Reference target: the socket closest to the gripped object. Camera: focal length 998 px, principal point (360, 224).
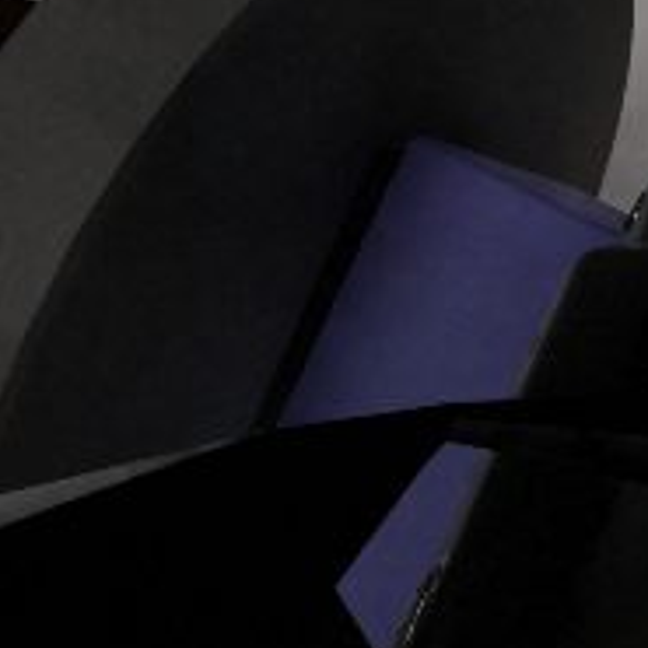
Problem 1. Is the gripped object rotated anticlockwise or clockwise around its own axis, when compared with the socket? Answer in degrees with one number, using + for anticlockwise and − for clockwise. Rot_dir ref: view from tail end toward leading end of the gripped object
0
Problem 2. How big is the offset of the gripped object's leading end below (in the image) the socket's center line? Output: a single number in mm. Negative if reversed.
-4
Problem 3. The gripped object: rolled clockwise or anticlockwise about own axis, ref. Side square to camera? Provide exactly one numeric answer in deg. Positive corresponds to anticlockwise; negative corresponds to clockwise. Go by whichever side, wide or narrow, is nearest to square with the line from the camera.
15
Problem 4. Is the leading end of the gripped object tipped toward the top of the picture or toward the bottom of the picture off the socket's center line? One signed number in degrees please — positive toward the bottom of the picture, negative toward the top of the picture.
-1
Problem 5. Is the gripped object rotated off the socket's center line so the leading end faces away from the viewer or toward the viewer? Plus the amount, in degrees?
Away, 1 degree
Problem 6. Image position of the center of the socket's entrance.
(390, 346)
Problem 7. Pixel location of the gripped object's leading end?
(418, 332)
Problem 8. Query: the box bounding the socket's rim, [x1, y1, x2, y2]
[192, 144, 539, 557]
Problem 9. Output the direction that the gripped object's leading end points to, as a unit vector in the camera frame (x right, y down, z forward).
[-0.76, -0.44, 0.48]
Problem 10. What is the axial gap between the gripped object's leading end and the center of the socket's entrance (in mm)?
2 mm
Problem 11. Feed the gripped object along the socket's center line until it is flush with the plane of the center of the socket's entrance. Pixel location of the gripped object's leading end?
(406, 325)
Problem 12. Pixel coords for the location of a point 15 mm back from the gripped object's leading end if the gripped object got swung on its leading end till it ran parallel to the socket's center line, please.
(499, 381)
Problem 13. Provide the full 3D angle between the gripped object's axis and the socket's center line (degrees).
2 degrees
